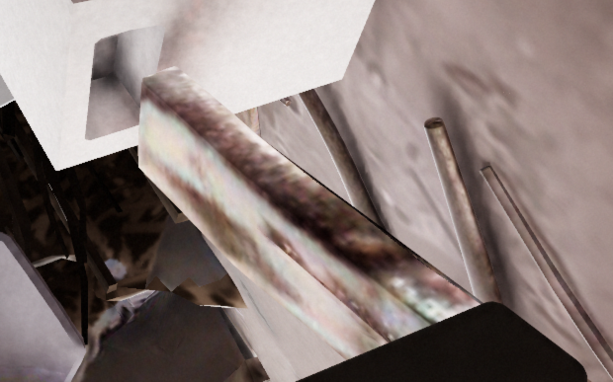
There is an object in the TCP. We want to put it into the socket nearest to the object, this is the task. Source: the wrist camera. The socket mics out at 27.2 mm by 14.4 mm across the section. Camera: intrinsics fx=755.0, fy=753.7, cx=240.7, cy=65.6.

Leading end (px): (153, 113)
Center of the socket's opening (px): (123, 84)
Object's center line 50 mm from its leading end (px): (342, 275)
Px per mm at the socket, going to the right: 5.3
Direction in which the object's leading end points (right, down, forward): [-0.68, -0.50, 0.54]
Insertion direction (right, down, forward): [-0.54, -0.64, 0.55]
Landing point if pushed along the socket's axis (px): (146, 103)
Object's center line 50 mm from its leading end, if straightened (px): (300, 319)
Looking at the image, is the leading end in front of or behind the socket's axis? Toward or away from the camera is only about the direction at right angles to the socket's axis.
Behind
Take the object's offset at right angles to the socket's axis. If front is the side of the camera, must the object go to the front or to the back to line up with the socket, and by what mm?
To the front, 9 mm.
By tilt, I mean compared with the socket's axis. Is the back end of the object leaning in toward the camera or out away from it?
toward
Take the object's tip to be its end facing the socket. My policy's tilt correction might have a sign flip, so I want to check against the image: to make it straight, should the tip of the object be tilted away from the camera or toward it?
The tip should be tilted toward the camera.
